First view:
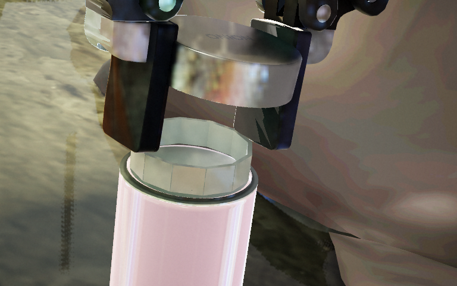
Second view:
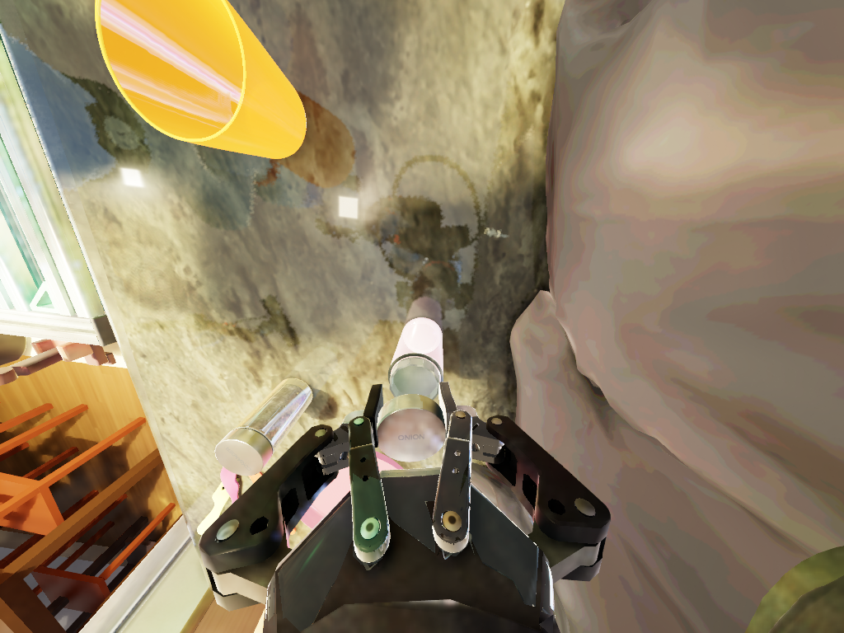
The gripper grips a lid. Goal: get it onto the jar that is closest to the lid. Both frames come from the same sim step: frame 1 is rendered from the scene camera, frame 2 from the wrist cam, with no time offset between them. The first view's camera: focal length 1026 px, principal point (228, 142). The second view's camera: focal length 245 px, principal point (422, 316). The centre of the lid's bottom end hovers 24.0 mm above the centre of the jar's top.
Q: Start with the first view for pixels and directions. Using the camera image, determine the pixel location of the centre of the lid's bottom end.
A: (219, 79)

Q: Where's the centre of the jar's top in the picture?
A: (193, 141)

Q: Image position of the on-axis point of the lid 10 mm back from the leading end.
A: (226, 47)

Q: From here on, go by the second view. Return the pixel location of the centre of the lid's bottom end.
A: (410, 421)

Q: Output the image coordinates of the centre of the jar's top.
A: (414, 386)

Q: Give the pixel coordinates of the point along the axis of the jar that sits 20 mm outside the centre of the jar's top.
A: (411, 404)

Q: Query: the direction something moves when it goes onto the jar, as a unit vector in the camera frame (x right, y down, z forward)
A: [0.07, -0.34, 0.94]

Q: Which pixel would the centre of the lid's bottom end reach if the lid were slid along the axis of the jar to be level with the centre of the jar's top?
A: (414, 397)

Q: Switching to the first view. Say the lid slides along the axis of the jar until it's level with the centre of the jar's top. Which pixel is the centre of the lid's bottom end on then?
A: (209, 154)

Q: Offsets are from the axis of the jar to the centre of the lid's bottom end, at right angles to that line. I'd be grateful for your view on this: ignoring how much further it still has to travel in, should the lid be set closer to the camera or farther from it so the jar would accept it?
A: farther

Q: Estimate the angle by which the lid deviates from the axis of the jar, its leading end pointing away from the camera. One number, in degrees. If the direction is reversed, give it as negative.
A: -4

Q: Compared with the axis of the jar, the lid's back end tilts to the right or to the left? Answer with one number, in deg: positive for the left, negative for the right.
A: -6

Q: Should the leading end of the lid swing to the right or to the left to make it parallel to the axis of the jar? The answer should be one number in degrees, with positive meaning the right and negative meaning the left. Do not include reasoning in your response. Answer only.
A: 6
